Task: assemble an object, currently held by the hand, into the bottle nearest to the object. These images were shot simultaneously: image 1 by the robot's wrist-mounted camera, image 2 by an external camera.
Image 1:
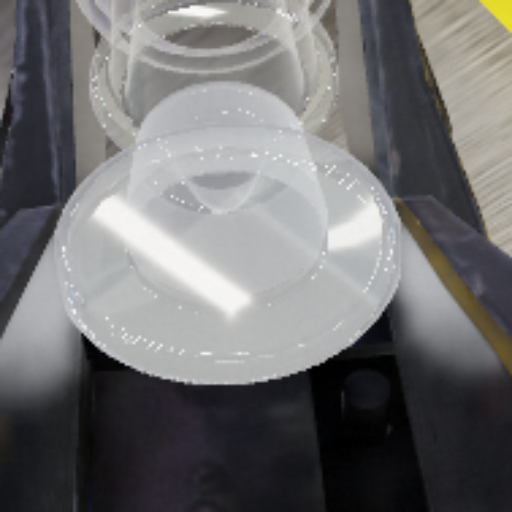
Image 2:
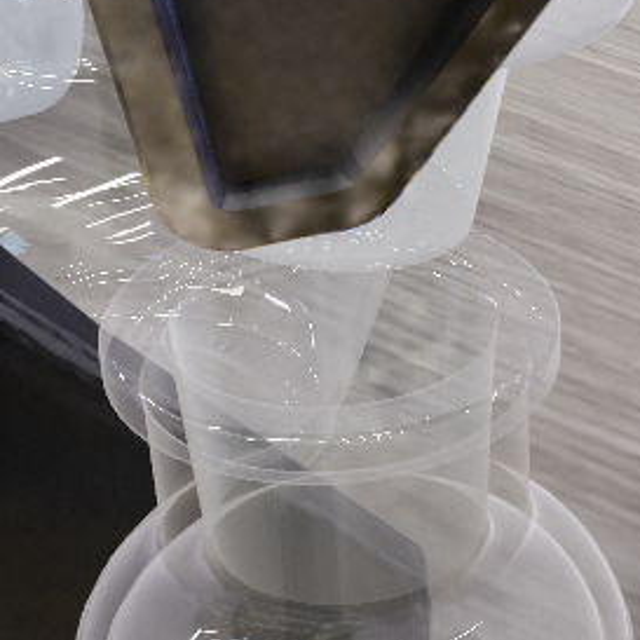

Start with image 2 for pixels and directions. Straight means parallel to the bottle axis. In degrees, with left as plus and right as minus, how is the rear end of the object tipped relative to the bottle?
-8.6°

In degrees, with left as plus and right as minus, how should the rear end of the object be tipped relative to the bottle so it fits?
+8.6°

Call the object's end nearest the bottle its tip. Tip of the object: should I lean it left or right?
Right.
